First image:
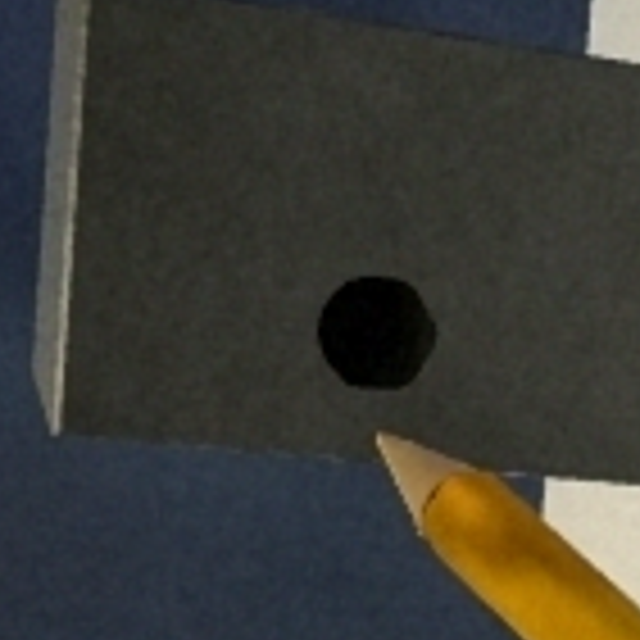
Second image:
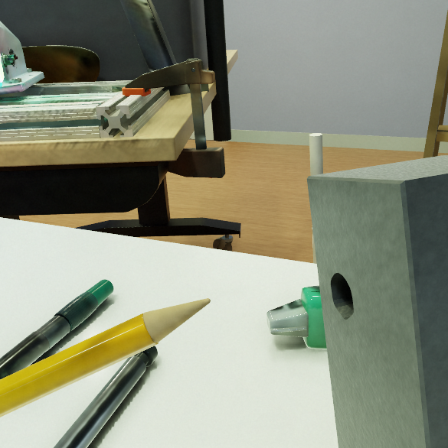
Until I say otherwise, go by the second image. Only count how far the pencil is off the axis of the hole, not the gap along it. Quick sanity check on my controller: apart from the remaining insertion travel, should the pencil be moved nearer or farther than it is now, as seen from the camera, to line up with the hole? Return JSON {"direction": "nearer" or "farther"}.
{"direction": "nearer"}
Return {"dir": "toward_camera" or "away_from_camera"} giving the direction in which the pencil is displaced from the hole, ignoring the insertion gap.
{"dir": "away_from_camera"}
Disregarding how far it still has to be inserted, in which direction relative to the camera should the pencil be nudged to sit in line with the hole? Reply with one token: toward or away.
toward
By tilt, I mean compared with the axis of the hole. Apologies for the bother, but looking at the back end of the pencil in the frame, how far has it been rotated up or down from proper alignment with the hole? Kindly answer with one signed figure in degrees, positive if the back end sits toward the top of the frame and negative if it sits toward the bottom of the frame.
-13°
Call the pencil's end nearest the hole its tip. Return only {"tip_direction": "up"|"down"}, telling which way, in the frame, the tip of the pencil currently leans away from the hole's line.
{"tip_direction": "up"}
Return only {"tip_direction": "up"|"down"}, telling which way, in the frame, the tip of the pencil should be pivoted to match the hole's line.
{"tip_direction": "down"}
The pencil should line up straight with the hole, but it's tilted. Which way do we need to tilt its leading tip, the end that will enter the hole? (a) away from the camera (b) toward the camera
a
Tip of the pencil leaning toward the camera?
Yes
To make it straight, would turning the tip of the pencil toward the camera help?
No
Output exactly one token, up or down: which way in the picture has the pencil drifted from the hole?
up
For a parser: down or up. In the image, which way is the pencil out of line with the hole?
up
